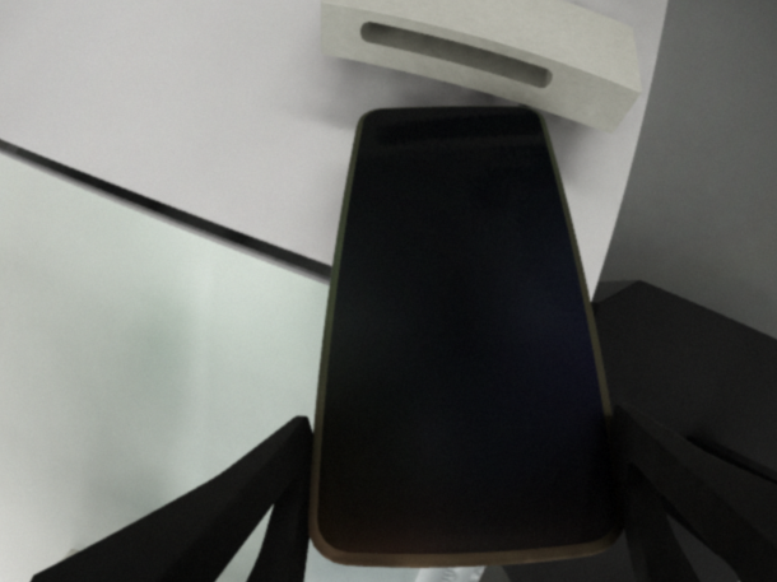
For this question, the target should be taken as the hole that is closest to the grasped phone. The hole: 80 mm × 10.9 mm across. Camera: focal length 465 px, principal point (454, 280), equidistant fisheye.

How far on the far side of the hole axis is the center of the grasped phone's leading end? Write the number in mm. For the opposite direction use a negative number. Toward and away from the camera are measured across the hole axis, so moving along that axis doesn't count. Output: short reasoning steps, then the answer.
Leading end at (451, 110), hole at (456, 52)
Gap along the axis ≈ 11.5 mm
Pushed straight in, it lands at (456, 93)
Its miss has a component of 38.9 px farther from the camera
Scale that way ≈ 1.78 px/mm
Offset = 38.9 / 1.78 = 21.9 mm
Answer: 21.9

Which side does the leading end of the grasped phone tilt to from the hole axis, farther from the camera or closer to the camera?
farther

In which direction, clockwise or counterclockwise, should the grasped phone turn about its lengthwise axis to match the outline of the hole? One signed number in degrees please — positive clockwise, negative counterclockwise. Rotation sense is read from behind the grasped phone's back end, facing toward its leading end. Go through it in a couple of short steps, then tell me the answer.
Across its leading end, its midline runs from (371, 113) to (530, 111)
Matched to the hole, that would run from (371, 100) to (527, 123)
So it's rolled about 12° counterclockwise
Answer: 12

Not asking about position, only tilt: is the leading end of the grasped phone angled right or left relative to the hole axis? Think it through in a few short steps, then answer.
Leading end at (451, 110)
50 mm back along its center line: (454, 194)
If it were straight, that would be at (425, 206)
The difference has a component of 24.6 px right
At about 2.85 px/mm, that's 24.6 / 2.85 = 8.6 mm
Its back end leans asin(8.6 / 50) = 10° that way, so its leading end points left
Answer: left
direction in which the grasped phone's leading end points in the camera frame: [-0.03, -0.83, 0.56]
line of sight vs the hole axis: 38 deg
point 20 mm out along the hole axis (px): (446, 83)
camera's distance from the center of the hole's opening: 19.3 cm
